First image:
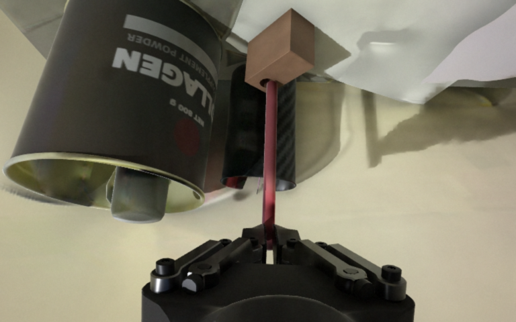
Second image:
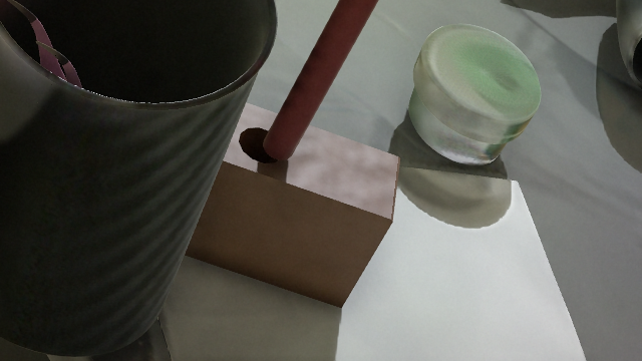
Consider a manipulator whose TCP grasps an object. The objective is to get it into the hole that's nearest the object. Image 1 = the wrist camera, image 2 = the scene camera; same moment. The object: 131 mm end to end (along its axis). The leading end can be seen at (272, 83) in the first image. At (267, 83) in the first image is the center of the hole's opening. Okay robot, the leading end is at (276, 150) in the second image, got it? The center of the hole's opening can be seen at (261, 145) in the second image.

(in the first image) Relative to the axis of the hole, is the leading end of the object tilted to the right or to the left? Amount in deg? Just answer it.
Left, 1 degree
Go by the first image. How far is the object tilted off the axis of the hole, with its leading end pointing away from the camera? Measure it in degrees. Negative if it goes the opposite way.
0
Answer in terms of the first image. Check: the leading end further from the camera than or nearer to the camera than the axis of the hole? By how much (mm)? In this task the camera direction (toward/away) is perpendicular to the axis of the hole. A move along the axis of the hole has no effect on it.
Nearer, 2.3 mm
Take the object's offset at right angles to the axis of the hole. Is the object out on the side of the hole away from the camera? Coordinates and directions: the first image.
No
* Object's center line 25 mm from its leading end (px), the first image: (271, 110)
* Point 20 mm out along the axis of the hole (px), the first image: (266, 104)
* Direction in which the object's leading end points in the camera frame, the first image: [0.04, -0.92, 0.38]
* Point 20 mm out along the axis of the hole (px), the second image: (286, 95)
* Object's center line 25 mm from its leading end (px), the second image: (309, 89)
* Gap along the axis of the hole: 1.2 mm
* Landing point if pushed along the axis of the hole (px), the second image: (274, 153)
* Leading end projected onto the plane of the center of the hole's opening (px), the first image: (272, 81)
